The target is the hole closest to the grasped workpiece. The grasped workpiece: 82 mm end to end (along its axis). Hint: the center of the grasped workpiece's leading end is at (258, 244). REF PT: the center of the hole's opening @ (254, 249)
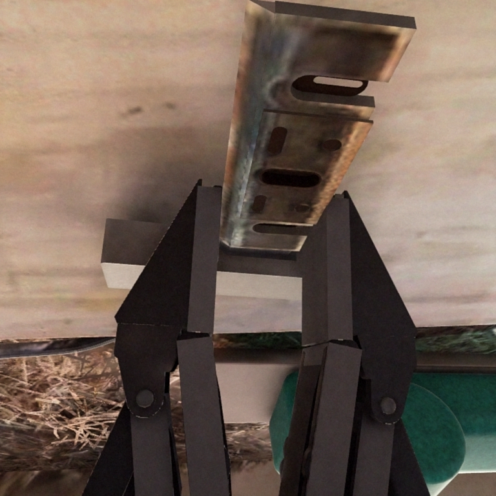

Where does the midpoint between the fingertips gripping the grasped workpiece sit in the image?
(266, 212)
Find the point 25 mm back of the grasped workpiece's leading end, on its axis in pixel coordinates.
(271, 204)
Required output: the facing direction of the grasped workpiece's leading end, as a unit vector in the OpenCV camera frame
[-0.12, 0.42, 0.90]
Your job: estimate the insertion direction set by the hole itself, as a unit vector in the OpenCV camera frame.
[-0.22, 0.30, 0.93]
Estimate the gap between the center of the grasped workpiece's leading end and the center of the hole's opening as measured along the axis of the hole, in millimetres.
6
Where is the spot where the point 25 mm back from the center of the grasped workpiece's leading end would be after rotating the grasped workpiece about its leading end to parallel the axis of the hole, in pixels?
(281, 215)
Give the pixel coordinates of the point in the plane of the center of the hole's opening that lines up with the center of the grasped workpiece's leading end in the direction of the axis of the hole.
(253, 250)
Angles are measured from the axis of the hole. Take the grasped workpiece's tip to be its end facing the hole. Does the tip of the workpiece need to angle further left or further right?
Further left
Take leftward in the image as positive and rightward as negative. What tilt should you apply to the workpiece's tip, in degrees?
6°
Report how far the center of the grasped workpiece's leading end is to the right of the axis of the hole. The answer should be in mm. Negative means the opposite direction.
0
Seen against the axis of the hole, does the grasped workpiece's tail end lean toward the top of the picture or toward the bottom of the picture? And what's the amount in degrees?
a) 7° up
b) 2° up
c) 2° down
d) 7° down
a
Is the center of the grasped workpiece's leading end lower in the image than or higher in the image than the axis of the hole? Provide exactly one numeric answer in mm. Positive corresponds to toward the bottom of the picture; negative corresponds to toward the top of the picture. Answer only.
0
